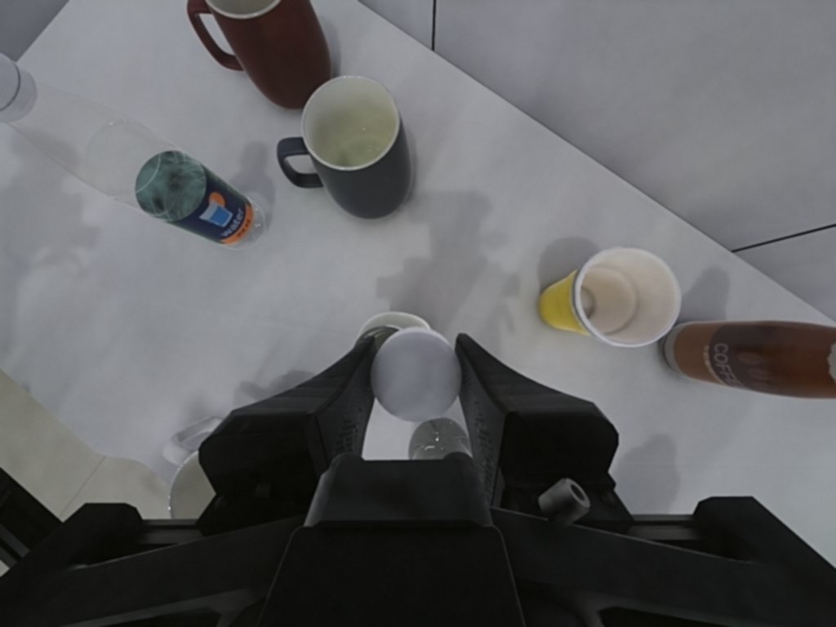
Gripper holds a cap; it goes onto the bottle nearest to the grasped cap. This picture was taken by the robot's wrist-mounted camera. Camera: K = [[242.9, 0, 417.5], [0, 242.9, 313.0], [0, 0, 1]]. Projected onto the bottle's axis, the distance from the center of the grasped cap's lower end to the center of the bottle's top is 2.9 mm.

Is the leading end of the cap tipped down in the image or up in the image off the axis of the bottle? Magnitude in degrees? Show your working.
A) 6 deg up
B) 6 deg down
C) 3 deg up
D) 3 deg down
Leading end at (416, 366)
10 mm back along its center line: (416, 372)
If it were straight, that would be at (415, 370)
The difference has a component of 2.5 px down in the image
At about 2.29 px/mm, that's 2.5 / 2.29 = 1.1 mm
Its tail end leans asin(1.1 / 10) = 6° that way, so its leading end points up in the image
=> A
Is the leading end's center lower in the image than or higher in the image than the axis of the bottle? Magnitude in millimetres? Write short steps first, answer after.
Leading end at (416, 366), bottle at (384, 359)
Gap along the axis ≈ 2.9 mm
Pushed straight on, it lands at (416, 365)
Its miss has a component of 6.3 px down in the image
Scale that way ≈ 2.03 px/mm
Offset = 6.3 / 2.03 = 3.1 mm
=> lower, 3.1 mm
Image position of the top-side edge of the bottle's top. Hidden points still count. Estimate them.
(384, 325)
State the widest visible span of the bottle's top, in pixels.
68 px
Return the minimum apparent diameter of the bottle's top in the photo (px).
66 px
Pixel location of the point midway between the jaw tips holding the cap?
(416, 351)
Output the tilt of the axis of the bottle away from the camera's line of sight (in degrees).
12 deg
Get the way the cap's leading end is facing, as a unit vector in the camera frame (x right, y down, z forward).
[0.01, -0.05, 1.00]
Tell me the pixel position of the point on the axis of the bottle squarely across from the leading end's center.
(383, 360)
